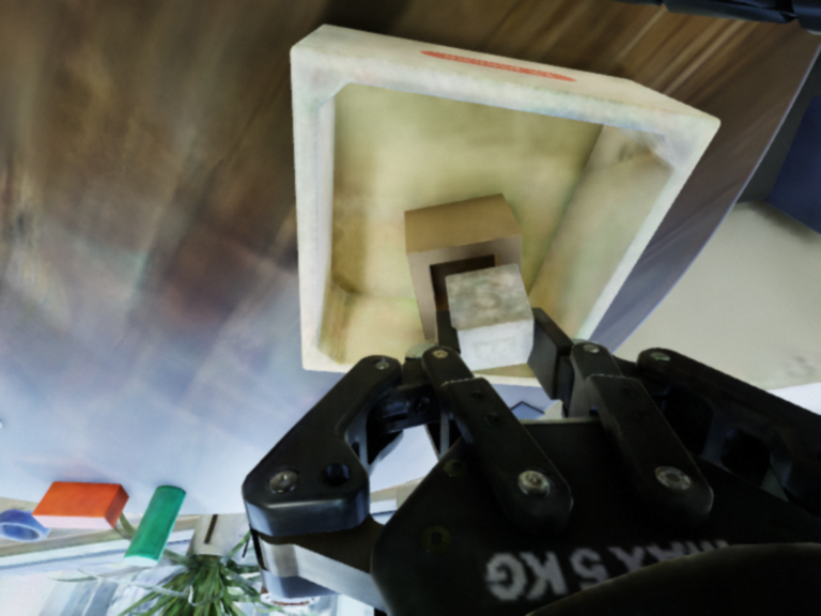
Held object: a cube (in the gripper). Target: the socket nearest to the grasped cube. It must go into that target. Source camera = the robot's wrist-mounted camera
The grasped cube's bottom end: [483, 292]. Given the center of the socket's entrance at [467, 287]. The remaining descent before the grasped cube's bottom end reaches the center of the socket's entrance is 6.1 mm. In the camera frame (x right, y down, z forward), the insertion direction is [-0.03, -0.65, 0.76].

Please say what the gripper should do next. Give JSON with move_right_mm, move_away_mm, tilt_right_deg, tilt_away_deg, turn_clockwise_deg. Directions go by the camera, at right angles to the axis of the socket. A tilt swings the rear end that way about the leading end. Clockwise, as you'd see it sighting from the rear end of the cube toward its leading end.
{"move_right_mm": -6.3, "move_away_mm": -0.1, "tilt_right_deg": 2, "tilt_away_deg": -8, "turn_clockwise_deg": 2}

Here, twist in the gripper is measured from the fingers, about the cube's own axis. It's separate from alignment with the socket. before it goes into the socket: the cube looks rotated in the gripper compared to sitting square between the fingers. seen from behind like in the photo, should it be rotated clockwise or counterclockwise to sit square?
clockwise

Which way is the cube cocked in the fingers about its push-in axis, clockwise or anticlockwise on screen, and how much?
anticlockwise, 13°

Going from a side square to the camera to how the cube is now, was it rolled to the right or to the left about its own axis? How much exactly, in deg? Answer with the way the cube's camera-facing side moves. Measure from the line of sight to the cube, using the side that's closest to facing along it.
4° right
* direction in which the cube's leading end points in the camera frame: [-0.03, -0.75, 0.66]
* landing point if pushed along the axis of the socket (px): [481, 284]
